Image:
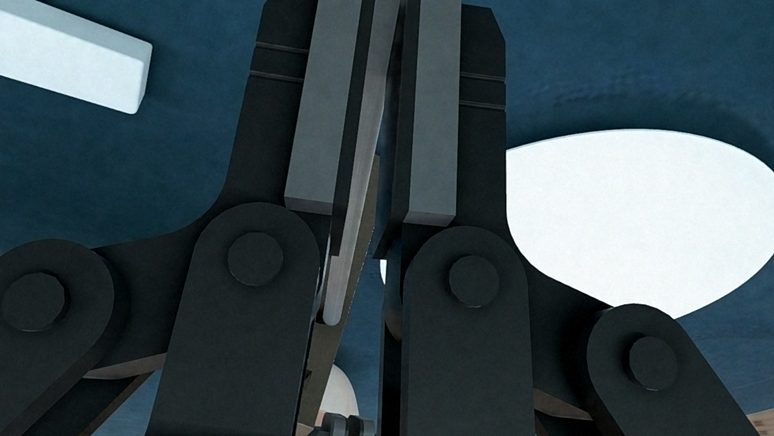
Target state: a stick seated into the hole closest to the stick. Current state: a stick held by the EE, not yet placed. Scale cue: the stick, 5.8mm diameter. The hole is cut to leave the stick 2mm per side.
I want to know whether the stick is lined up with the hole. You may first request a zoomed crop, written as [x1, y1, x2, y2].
[300, 270, 410, 380]
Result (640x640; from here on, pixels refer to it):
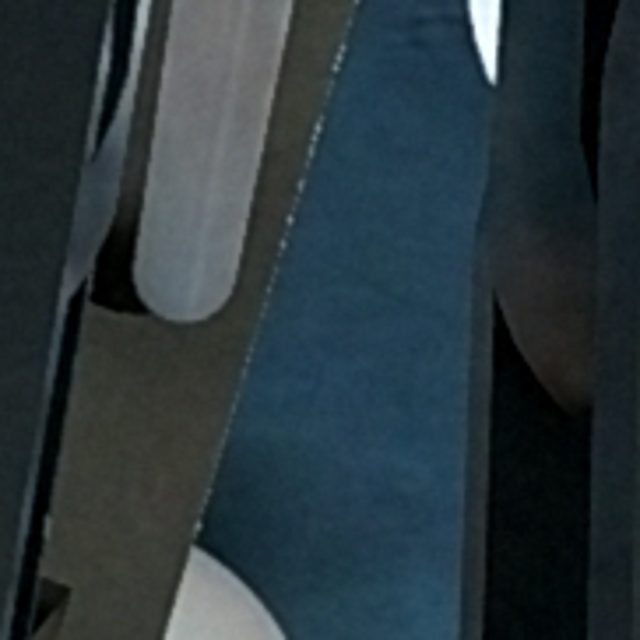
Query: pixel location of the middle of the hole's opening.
(128, 240)
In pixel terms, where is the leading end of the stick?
(183, 279)
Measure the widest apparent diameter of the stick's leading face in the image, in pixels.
101 px
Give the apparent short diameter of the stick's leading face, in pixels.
94 px
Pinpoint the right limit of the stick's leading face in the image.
(234, 283)
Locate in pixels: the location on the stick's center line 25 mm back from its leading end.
(215, 99)
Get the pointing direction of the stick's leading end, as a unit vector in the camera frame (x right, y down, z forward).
[-0.15, 0.53, 0.83]
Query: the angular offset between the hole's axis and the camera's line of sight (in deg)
30°
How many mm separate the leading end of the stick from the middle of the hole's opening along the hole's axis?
8 mm
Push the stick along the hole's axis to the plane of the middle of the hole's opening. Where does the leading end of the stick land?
(144, 332)
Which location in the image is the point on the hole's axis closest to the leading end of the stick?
(166, 184)
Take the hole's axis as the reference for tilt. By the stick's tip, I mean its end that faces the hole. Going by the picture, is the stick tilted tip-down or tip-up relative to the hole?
tip-up
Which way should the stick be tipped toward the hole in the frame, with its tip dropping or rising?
dropping
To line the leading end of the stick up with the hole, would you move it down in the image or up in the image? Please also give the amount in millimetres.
Up, 6 mm
